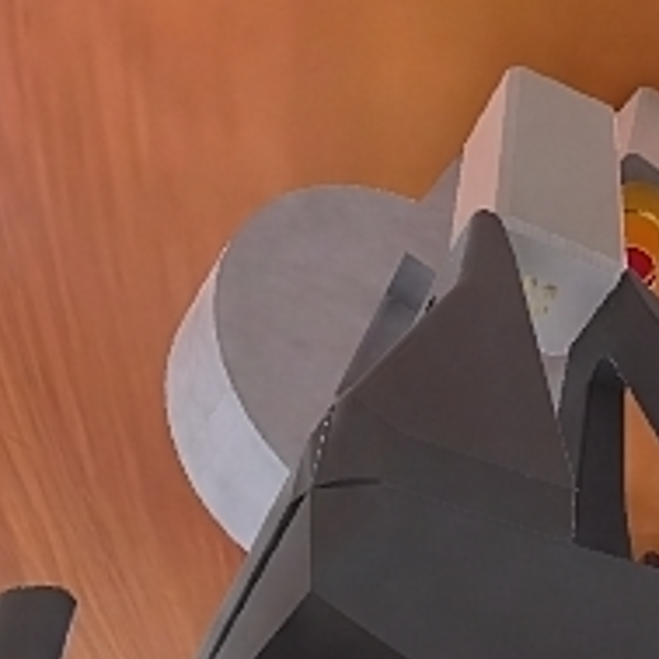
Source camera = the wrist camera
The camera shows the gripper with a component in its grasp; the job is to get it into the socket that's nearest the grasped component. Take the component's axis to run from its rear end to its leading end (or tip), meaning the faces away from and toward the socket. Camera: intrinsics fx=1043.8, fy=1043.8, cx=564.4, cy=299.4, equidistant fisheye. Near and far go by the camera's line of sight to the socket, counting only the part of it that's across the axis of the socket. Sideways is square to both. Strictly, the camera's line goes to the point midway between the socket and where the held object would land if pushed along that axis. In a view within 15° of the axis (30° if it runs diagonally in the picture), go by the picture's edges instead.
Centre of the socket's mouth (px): [421, 352]
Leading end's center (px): [507, 250]
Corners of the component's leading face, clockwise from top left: [461, 153], [563, 197], [562, 365], [437, 318]
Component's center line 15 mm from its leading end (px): [548, 186]
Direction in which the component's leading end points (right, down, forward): [-0.47, 0.66, 0.59]
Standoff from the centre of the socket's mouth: 35.5 mm
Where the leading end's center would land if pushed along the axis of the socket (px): [405, 365]
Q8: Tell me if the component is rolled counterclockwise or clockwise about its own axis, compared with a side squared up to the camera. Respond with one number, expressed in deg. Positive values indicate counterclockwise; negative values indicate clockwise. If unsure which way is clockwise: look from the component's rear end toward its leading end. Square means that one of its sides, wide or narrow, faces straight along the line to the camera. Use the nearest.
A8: 17.6
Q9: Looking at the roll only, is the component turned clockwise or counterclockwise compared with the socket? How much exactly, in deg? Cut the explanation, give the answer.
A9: 10.4 degrees counterclockwise
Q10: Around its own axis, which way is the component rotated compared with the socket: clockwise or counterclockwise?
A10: Counterclockwise
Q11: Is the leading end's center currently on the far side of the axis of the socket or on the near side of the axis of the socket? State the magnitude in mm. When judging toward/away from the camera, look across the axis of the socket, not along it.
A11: 5.9 mm to the near side
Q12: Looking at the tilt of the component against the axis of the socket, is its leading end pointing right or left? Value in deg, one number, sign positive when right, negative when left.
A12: 7.6
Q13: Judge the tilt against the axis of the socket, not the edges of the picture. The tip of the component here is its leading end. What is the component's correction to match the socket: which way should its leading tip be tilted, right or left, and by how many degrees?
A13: Left, 7.6 degrees
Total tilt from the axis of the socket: 7.7 degrees
